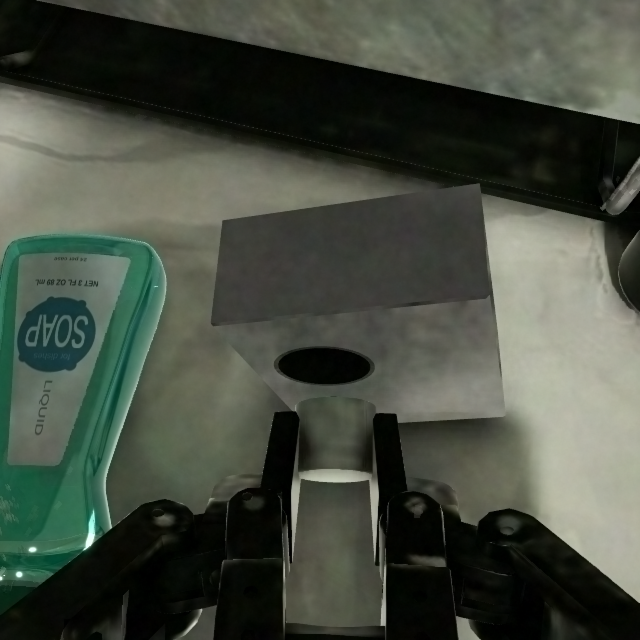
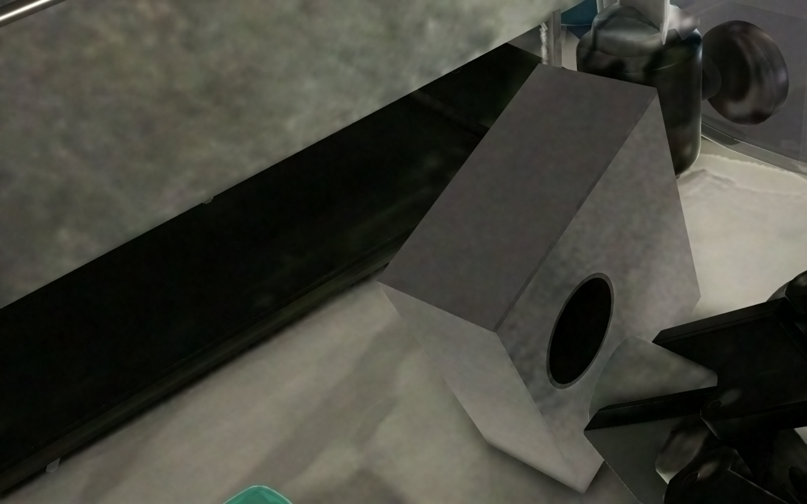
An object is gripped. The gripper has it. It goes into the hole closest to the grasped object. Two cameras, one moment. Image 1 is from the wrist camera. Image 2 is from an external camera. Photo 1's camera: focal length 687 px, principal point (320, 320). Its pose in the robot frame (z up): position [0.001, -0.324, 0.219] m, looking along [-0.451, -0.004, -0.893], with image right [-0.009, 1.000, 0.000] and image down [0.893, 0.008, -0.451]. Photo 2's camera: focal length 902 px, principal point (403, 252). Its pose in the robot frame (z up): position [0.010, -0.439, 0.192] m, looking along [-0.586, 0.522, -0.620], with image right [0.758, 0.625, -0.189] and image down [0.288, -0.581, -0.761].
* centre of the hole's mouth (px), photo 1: (324, 367)
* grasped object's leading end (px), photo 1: (335, 407)
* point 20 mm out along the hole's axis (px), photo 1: (321, 441)
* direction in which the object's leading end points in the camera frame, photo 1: [0.02, -0.92, 0.38]
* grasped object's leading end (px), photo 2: (614, 381)
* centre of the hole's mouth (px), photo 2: (581, 331)
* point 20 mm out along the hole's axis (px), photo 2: (667, 366)
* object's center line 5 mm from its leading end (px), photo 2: (635, 391)
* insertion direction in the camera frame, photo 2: [-0.74, -0.30, 0.60]
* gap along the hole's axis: 5.2 mm
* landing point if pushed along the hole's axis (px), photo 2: (594, 372)
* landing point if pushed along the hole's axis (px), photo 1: (336, 389)
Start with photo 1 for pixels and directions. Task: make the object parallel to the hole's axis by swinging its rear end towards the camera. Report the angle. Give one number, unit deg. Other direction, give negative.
4
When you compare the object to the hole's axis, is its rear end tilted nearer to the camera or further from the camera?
further
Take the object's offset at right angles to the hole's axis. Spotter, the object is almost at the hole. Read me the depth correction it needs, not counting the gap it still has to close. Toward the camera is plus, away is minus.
+16.3 mm
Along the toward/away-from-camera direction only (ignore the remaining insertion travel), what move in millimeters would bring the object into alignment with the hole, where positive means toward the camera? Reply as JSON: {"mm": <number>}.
{"mm": 16.3}
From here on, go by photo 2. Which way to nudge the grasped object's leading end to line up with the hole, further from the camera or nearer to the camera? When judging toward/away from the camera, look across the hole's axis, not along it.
nearer
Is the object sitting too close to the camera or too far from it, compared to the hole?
Too far
